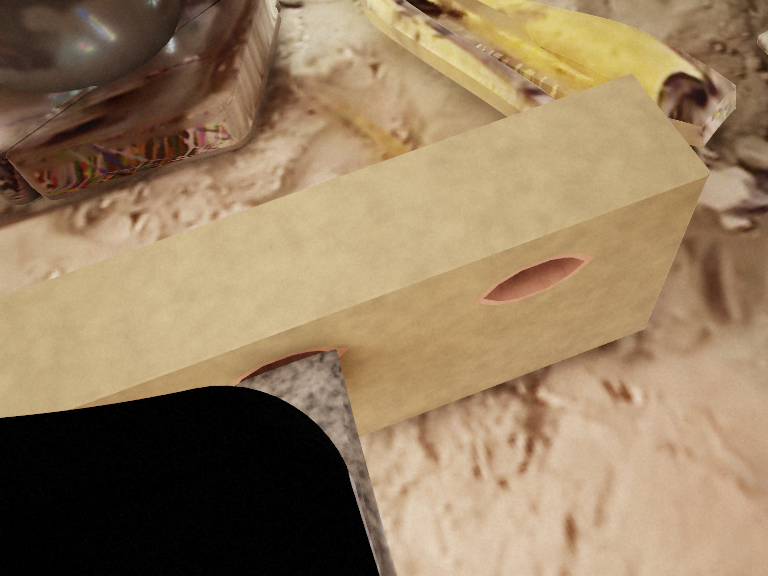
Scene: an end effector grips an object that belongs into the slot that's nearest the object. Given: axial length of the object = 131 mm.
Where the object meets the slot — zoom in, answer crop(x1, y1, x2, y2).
crop(220, 250, 430, 460)
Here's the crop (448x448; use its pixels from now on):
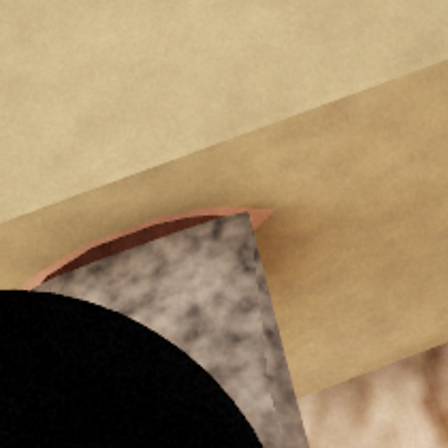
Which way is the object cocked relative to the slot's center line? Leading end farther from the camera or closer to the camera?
farther
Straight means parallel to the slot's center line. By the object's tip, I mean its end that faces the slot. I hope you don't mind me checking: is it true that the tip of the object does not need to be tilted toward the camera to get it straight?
No
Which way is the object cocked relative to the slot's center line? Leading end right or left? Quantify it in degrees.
right, 0.8°
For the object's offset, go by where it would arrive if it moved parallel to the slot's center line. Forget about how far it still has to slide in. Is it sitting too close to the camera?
Yes
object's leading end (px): (138, 250)
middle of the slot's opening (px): (139, 260)
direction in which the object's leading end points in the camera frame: [-0.31, -0.78, 0.55]
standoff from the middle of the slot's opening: 1.8 mm
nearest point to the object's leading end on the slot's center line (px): (143, 274)
